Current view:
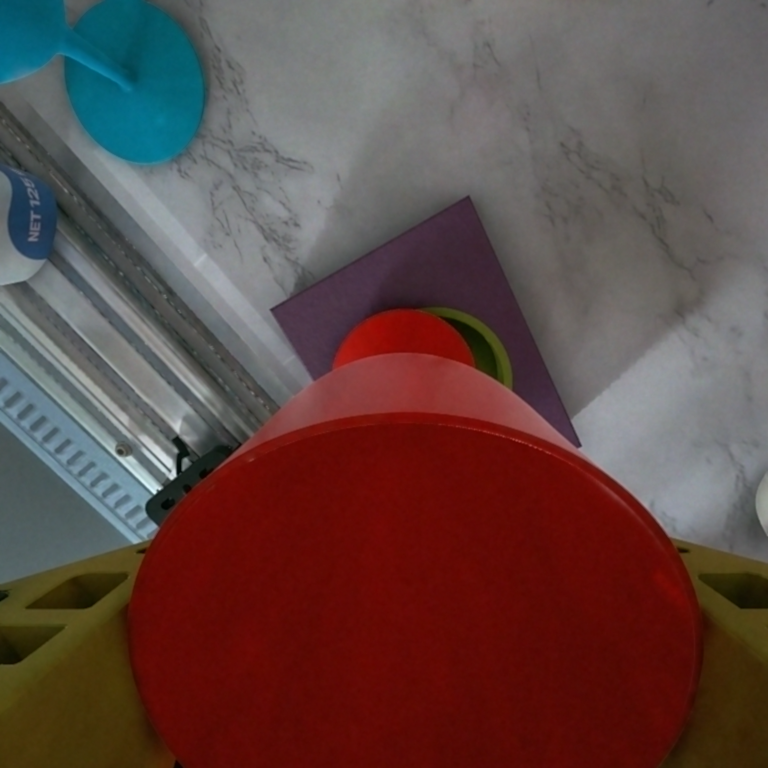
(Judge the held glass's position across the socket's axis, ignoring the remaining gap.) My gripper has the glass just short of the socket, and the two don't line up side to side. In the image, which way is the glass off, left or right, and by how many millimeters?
Left, 15.0 mm
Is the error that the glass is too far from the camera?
No
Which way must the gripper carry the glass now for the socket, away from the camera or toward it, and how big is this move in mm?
Away from the camera, 7.1 mm.
